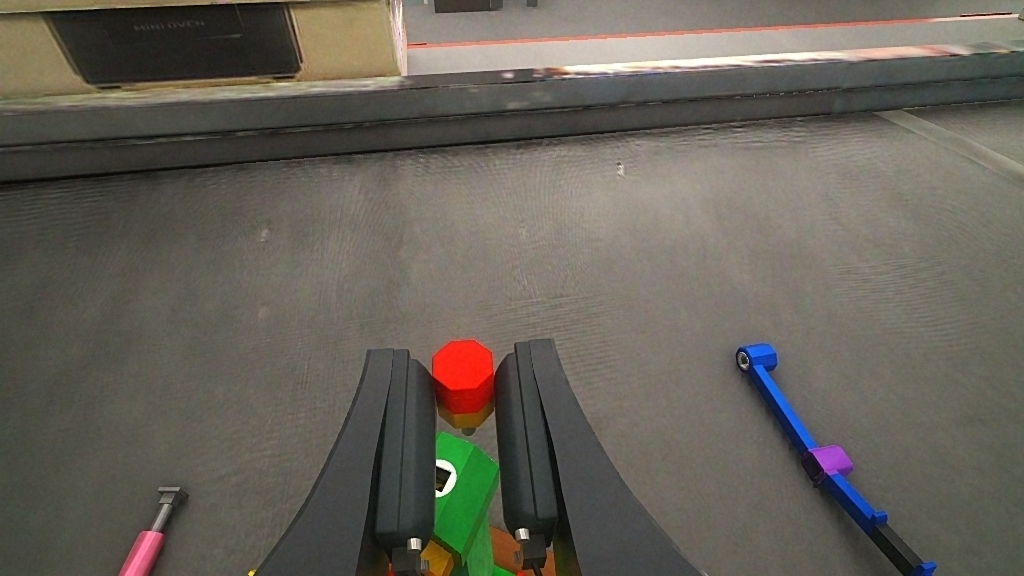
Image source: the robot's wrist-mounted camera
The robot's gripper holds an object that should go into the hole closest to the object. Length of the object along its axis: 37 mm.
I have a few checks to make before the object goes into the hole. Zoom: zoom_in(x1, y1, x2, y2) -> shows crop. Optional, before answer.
zoom_in(360, 330, 520, 490)
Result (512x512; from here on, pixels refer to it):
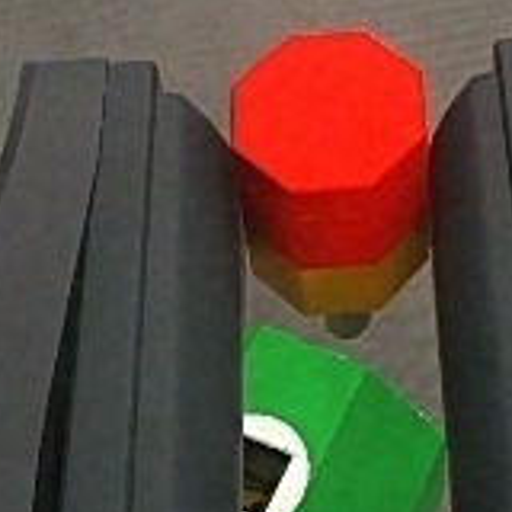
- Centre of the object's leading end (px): (347, 324)
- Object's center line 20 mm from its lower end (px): (338, 217)
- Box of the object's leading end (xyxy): [324, 303, 370, 346]
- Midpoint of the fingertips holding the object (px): (332, 117)
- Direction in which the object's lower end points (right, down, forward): [-0.02, 0.70, 0.71]
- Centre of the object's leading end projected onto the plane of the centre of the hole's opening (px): (357, 415)
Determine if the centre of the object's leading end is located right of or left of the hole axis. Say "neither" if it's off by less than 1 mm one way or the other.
Right
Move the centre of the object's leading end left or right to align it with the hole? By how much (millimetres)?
12.6 mm left
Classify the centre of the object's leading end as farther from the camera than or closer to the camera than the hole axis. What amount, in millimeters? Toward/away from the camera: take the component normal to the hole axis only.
3.6 mm farther
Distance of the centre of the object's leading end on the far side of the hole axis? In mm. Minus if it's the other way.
3.6
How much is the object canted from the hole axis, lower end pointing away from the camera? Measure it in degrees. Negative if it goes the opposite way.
1
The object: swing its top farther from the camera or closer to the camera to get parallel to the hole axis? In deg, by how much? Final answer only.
1° farther
